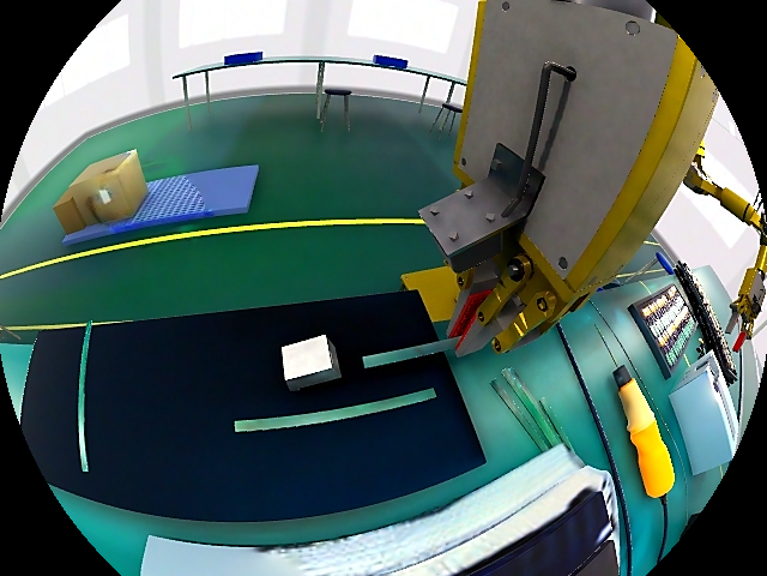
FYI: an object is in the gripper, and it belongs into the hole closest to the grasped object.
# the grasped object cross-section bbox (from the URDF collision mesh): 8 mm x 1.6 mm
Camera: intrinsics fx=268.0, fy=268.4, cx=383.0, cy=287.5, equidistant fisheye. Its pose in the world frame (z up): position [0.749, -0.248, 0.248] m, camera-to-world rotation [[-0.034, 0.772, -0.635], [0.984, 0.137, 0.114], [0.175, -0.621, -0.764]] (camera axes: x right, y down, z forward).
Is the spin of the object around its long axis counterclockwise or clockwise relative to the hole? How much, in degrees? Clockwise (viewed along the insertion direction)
Hard to tell from this view: somewhere between 7 degrees counterclockwise and 54 degrees counterclockwise. I'd look again from closer, or from another side.
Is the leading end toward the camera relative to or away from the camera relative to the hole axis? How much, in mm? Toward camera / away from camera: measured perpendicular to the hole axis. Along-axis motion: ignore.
Can't tell exactly from this view: probably between 6.0 mm toward and 10.0 mm away. I'd look again from closer, or from another side.
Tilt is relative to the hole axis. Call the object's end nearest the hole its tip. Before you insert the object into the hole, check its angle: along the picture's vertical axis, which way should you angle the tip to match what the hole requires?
Down
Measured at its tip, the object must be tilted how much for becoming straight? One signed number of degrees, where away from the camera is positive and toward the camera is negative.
+20°
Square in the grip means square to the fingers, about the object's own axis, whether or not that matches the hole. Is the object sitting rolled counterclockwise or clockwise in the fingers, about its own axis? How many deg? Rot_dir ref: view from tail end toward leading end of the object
Unclear from this view: somewhere between 0 degrees and 48 degrees counterclockwise. I'd look again from closer, or from another side.
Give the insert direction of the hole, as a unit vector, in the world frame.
[0.29, -0.90, -0.32]
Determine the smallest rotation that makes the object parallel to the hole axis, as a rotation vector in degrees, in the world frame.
[19, 7, -1]
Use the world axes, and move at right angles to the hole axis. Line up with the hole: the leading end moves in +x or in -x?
-x
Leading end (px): [363, 362]
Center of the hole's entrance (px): [331, 357]
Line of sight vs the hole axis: 78 degrees
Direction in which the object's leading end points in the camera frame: [-0.93, 0.10, -0.35]
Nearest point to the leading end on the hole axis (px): [358, 349]
